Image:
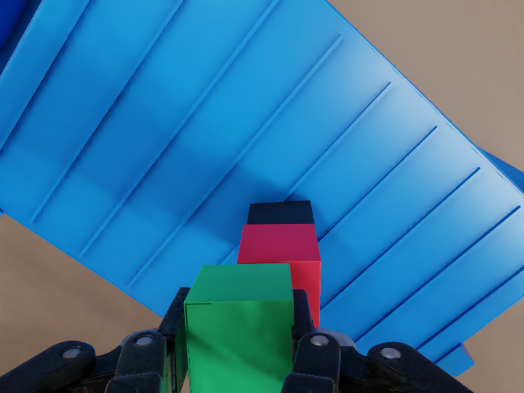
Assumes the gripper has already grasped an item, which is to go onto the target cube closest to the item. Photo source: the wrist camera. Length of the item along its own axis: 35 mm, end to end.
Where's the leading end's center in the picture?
[247, 304]
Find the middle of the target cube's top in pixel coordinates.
[279, 296]
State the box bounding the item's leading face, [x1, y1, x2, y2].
[202, 262, 290, 344]
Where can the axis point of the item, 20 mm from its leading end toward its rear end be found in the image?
[243, 328]
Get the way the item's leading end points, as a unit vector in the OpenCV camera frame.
[0.03, -0.17, 0.99]
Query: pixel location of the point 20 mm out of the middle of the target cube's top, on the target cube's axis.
[279, 327]
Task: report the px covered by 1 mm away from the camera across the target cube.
1.9
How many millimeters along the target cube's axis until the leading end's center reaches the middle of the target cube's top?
9 mm
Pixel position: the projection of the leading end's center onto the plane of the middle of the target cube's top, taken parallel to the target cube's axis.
[248, 291]
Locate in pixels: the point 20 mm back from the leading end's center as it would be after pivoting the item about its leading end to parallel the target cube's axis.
[243, 339]
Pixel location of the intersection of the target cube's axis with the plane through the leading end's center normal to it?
[279, 309]
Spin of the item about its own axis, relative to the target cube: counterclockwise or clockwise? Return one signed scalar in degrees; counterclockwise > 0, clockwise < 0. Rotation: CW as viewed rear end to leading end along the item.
0
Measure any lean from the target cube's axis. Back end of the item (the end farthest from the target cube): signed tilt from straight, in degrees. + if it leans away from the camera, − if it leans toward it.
-12°
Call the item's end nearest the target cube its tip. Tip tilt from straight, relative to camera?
12° away from the camera.
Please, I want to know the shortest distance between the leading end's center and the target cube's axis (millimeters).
13
